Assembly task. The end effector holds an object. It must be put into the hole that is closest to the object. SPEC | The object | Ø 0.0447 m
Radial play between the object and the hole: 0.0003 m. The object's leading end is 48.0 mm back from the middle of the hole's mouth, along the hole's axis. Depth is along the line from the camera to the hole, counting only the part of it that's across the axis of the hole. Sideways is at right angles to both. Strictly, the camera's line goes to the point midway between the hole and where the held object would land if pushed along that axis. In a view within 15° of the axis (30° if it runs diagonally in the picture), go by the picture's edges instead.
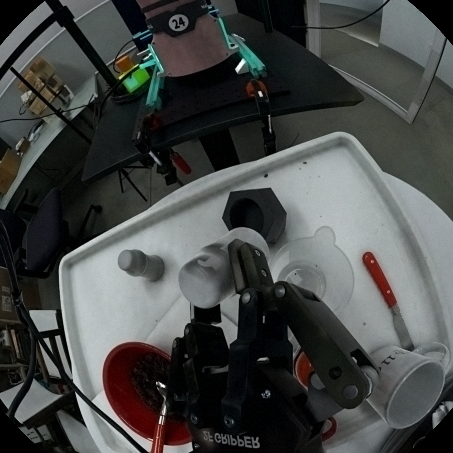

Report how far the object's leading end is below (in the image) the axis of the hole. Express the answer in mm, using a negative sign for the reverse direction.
+29.6

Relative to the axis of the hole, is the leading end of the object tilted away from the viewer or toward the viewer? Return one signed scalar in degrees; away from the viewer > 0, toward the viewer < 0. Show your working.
If it were straight, the object would be seen about 40° from end-on
It's seen about 30° from end-on
Its rear end leans 40 - 30 = 10° toward the viewer, so its leading end points away from the viewer
=> +10

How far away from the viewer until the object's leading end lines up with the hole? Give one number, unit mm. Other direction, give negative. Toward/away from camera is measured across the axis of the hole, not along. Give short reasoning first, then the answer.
Leading end at (244, 252), hole at (245, 218)
Gap along the axis ≈ 48.0 mm
Pushed straight in, it lands at (270, 237)
Its miss has a component of 14.3 px toward the viewer
Scale that way ≈ 0.78 px/mm
Offset = 14.3 / 0.78 = 18.3 mm
=> +18.3
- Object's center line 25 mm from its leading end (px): (231, 262)
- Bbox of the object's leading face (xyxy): [222, 227, 269, 276]
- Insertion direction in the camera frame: [0.62, -0.22, 0.75]
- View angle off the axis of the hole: 35°
